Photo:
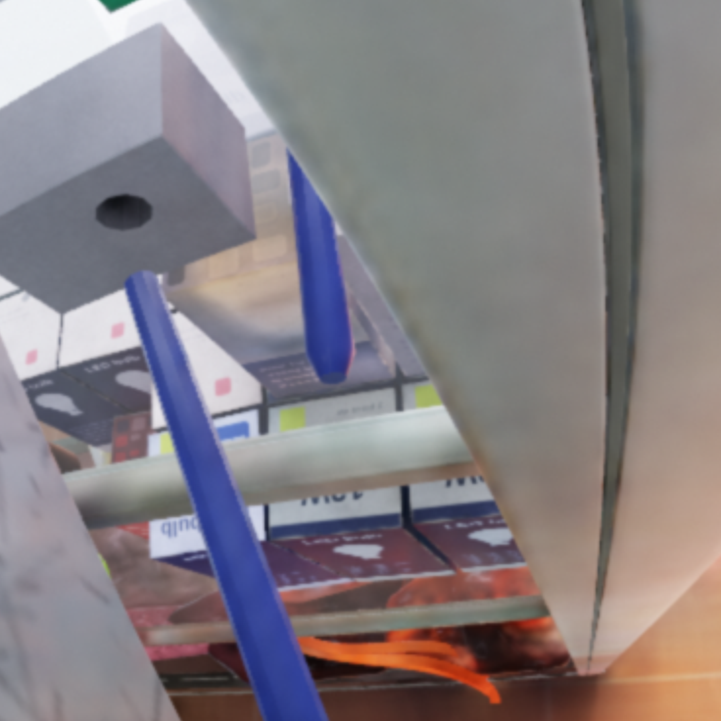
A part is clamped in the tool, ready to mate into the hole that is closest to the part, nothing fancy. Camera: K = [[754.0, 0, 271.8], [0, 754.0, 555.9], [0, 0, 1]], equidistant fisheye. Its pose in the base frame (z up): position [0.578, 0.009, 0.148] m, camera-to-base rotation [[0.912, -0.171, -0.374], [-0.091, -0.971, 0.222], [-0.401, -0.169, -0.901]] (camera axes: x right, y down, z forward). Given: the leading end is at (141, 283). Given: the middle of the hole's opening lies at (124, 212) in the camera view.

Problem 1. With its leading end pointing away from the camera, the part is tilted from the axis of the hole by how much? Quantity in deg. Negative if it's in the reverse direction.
13
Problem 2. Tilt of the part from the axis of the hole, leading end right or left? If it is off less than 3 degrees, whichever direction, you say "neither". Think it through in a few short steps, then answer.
Leading end at (141, 283)
50 mm back along its center line: (203, 462)
If it were straight, that would be at (147, 494)
The difference has a component of 54.3 px right
At about 5.18 px/mm, that's 54.3 / 5.18 = 10.5 mm
Its tail end leans asin(10.5 / 50) = 12° that way, so its leading end points left
Answer: Left
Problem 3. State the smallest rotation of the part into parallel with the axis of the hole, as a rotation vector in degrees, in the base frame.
[4, 0, -17]
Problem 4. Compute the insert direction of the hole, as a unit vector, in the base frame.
[0.00, 1.00, 0.00]
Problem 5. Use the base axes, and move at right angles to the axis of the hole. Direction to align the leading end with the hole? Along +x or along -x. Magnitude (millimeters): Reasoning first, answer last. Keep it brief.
Move right ≈ -3.8 mm, along [0.84, 0.00, -0.54]
Move farther from the camera ≈ 0.8 mm, along [-0.54, 0.00, -0.84]
x: -3.8 × 0.84 + 0.8 × -0.54 = -3.6 mm
Answer: 3.6 mm -x
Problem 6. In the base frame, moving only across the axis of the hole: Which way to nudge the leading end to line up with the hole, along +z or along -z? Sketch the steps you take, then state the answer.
Move right ≈ -3.8 mm, along [0.84, 0.00, -0.54]
Move farther from the camera ≈ 0.8 mm, along [-0.54, 0.00, -0.84]
z: -3.8 × -0.54 + 0.8 × -0.84 = 1.4 mm
Answer: +z
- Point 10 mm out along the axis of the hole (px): (123, 245)
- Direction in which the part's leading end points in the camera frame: [-0.33, -0.86, 0.38]
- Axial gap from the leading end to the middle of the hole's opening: 21.7 mm
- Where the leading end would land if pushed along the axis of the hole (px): (140, 210)
